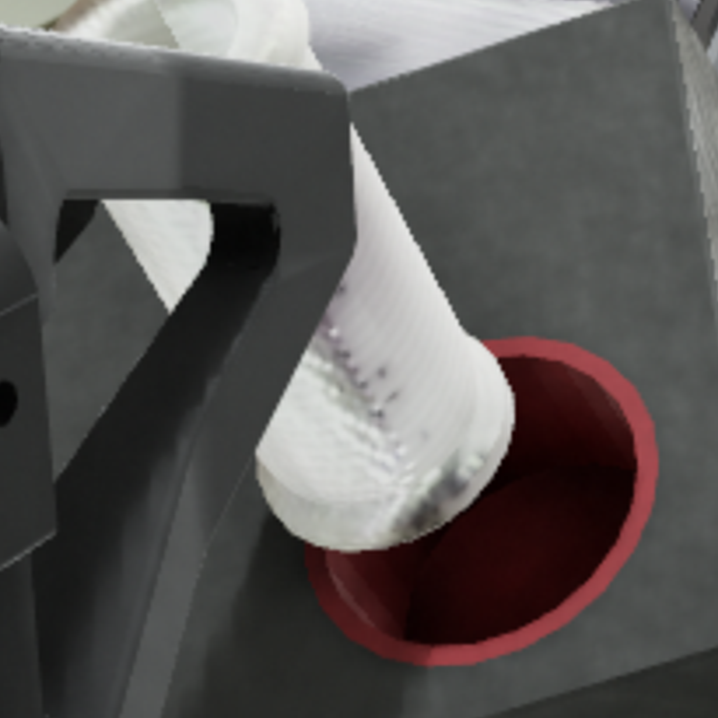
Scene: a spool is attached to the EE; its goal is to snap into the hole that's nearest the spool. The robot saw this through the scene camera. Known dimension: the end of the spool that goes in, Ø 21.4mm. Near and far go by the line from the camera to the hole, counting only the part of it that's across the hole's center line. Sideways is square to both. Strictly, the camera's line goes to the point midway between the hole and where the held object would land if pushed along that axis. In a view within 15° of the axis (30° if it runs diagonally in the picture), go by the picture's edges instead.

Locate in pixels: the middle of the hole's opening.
(479, 498)
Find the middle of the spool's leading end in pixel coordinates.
(393, 450)
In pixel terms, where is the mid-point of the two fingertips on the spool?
(205, 140)
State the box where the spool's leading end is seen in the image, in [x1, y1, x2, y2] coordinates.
[270, 346, 518, 558]
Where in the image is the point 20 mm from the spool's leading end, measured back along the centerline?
(301, 295)
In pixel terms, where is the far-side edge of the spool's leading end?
(338, 375)
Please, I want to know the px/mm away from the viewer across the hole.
9.6
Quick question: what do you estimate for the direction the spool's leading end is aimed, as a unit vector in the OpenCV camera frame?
[0.32, 0.65, 0.69]
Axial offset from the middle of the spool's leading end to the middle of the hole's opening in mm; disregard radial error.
3.2 mm
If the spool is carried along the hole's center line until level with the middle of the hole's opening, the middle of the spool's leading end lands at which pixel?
(408, 470)
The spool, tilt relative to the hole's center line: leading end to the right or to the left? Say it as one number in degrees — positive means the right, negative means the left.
-4
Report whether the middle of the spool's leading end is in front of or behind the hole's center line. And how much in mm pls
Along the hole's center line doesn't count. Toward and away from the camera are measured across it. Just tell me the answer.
6.7 mm behind
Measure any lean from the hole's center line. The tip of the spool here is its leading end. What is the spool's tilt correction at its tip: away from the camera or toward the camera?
The tip needs 5° away from the camera.
